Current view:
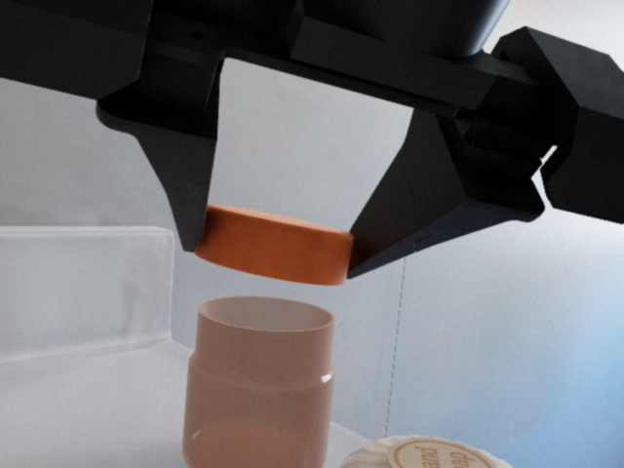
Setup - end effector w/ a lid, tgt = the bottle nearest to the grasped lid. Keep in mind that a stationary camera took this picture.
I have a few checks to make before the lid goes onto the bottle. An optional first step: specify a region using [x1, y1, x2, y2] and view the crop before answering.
[120, 200, 350, 430]
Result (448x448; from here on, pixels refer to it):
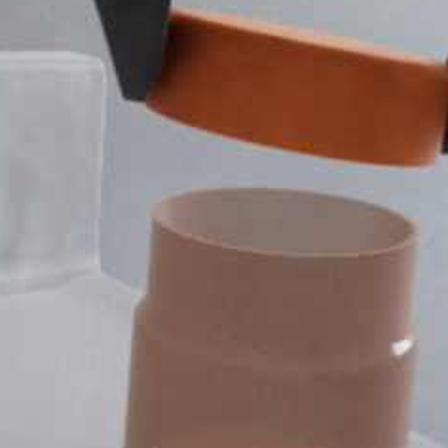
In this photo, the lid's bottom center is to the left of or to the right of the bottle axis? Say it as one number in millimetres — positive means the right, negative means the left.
-0.5
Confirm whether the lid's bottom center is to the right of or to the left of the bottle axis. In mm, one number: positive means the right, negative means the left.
-0.5
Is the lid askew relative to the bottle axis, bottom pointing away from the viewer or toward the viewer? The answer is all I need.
Toward
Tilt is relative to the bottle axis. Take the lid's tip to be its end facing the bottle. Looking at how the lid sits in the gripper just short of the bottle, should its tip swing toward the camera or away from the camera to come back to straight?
Its tip should swing 3° away from the camera.
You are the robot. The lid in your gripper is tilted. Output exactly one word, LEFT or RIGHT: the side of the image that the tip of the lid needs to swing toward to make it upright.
RIGHT
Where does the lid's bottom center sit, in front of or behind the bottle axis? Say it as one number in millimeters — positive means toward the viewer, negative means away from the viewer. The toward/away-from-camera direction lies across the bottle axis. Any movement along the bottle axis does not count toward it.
-7.3
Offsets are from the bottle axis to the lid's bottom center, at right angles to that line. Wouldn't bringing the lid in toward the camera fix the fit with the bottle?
Yes
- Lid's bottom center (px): [292, 130]
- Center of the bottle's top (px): [287, 218]
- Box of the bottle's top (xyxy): [153, 187, 418, 256]
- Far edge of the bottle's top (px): [289, 188]
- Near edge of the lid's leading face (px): [291, 152]
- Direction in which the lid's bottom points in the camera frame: [-0.20, 0.98, 0.06]
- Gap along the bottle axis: 15.1 mm
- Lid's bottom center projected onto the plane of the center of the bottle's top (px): [285, 208]
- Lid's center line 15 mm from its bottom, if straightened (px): [299, 50]
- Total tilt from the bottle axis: 7 deg
